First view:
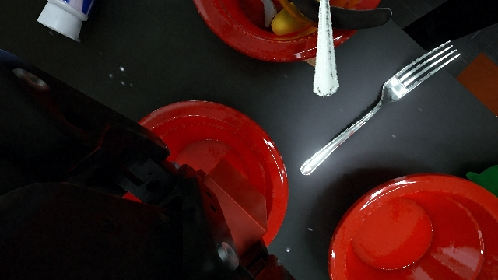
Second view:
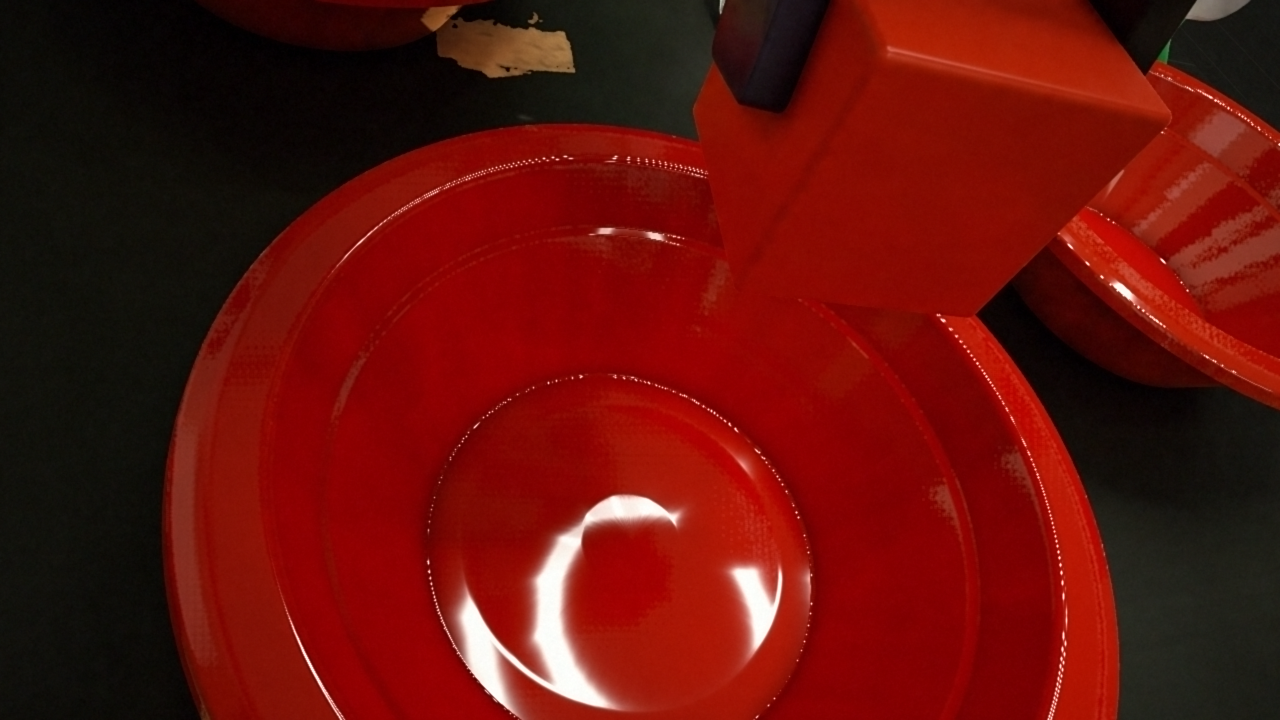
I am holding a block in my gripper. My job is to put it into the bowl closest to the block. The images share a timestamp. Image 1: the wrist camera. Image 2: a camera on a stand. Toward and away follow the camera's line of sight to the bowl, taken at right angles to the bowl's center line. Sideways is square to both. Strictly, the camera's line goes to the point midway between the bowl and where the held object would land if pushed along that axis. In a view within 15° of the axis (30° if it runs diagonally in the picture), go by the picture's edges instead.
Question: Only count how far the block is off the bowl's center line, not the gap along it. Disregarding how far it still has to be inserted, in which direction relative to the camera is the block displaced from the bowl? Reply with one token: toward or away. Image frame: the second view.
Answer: away
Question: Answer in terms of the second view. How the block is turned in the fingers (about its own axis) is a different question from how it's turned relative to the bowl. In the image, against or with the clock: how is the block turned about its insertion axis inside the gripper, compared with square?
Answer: against the clock
